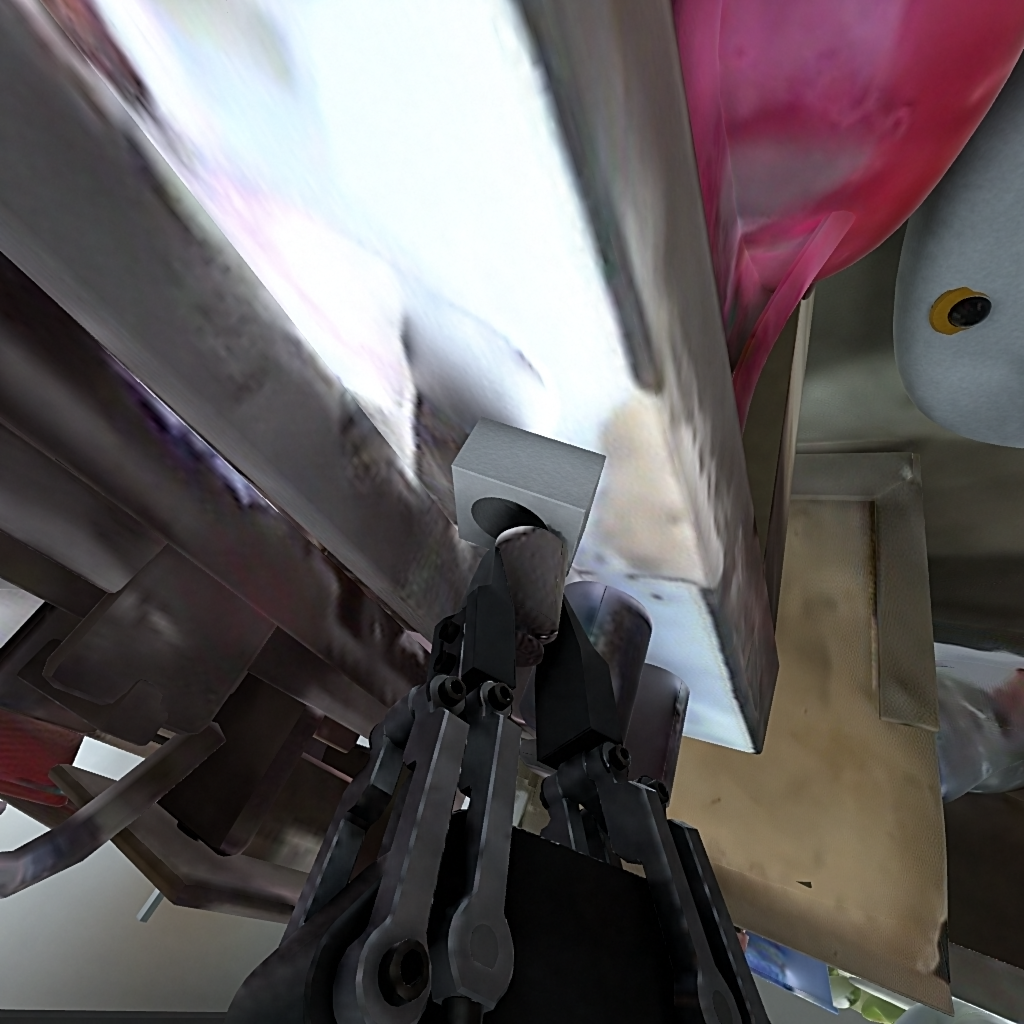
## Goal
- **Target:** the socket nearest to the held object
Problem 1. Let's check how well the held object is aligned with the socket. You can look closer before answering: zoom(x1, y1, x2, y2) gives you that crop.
zoom(450, 410, 690, 650)
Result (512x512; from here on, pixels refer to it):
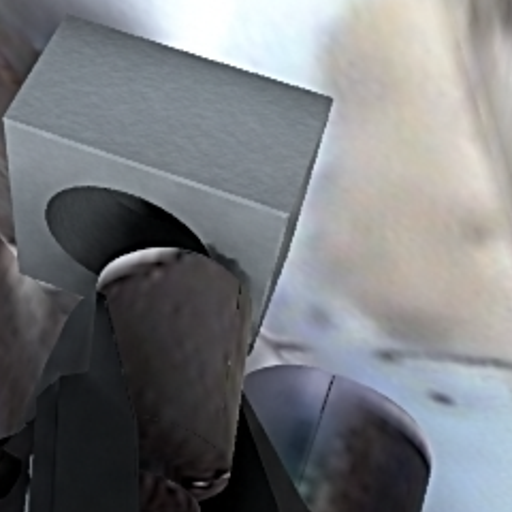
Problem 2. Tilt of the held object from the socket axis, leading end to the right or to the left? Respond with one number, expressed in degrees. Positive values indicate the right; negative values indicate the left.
-9
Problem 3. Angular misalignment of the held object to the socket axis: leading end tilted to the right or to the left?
Left
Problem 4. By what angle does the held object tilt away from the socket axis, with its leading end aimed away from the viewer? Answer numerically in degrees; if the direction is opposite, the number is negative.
9
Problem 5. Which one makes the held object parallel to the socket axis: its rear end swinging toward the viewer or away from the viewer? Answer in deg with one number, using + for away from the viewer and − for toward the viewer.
9
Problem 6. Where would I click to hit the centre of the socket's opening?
(127, 244)
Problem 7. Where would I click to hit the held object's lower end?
(176, 288)
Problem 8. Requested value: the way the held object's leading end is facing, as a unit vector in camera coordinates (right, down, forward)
[0.19, -0.72, 0.66]
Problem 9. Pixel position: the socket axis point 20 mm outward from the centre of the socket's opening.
(81, 338)
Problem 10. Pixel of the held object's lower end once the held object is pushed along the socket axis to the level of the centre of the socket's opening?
(186, 267)
